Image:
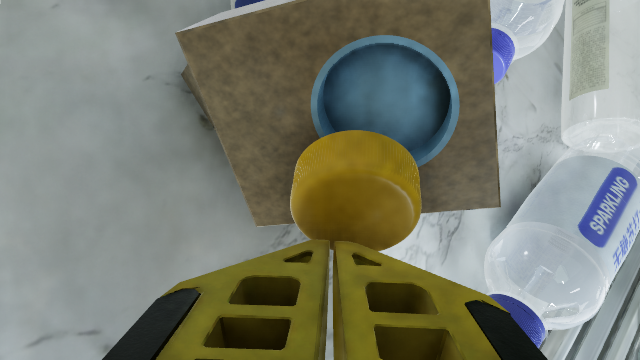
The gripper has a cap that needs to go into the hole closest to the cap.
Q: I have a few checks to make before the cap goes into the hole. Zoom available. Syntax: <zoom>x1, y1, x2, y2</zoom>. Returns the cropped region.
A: <zoom>220, 0, 580, 360</zoom>
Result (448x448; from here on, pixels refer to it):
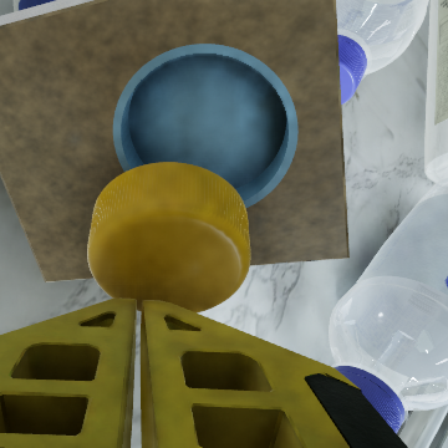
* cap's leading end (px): (168, 224)
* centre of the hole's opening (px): (201, 138)
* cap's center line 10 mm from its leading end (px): (167, 261)
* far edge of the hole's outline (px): (183, 207)
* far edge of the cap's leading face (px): (155, 274)
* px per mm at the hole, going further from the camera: 4.8
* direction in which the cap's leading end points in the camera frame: [0.09, -0.67, 0.74]
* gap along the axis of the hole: 1.01 cm
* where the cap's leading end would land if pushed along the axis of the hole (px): (175, 199)

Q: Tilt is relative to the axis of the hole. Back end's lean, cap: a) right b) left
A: a

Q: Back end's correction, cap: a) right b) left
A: b

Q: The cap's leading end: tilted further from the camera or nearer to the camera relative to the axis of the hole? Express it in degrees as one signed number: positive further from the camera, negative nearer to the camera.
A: -9

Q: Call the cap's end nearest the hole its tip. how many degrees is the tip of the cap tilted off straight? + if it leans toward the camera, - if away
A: +9°

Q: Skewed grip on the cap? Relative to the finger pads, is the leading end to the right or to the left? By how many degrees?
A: 3 degrees right

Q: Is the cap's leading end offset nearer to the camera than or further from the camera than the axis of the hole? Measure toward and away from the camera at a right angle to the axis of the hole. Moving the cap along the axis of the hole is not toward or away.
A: further

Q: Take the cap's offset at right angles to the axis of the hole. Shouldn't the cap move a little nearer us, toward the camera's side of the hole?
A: Yes
